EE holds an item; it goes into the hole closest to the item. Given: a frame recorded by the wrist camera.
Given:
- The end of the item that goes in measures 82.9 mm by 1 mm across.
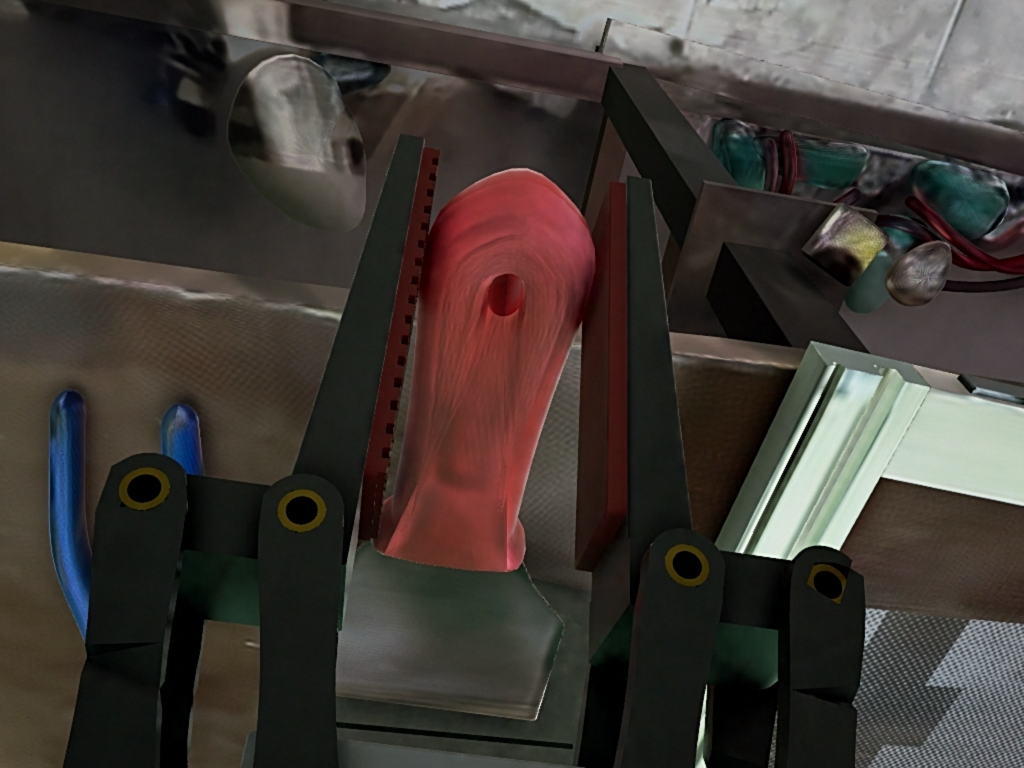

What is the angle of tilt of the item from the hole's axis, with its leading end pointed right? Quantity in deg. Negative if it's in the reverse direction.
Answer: 0
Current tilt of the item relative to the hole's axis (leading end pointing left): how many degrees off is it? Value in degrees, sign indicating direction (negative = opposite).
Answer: 0
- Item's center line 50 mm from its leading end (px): (427, 630)
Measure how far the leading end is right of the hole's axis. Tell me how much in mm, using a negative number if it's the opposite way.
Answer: -15.9
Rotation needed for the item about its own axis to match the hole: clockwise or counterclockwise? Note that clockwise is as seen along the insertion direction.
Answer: Counterclockwise
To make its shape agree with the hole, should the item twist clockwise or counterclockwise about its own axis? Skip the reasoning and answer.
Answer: Counterclockwise
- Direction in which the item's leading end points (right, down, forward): [-0.17, 0.67, 0.72]
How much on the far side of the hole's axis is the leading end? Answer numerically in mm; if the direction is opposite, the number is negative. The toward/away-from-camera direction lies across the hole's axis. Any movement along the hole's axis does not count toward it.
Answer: 0.3
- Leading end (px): (411, 704)
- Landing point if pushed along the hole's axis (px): (407, 721)
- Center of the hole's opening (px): (452, 735)
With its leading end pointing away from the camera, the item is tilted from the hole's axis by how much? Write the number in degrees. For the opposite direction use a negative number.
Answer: -1
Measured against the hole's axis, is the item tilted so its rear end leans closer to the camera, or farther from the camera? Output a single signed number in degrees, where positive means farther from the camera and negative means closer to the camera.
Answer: 1
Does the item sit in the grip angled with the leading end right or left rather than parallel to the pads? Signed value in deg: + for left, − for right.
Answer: 0
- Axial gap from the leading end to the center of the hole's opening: 14.3 mm
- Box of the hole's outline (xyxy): [327, 722, 572, 747]
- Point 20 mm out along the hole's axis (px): (460, 711)
